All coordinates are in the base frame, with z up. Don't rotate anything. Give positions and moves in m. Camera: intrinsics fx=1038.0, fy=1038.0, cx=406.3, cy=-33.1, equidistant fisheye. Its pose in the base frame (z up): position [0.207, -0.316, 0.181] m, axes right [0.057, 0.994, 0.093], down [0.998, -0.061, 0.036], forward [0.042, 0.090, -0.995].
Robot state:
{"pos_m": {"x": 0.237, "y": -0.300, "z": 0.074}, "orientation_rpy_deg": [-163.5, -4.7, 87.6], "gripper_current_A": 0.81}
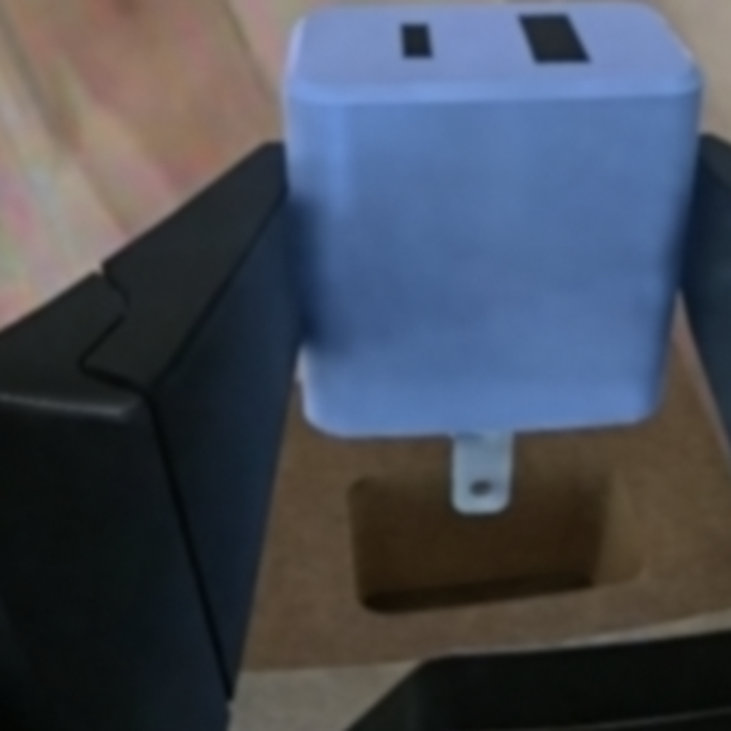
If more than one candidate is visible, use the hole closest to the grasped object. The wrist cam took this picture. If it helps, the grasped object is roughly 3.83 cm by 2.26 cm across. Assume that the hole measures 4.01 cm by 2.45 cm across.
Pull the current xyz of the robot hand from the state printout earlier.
{"x": 0.237, "y": -0.300, "z": 0.074}
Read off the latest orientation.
[-163.5, -4.7, 87.6]
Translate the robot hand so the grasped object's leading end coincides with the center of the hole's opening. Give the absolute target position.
{"x": 0.255, "y": -0.296, "z": 0.062}
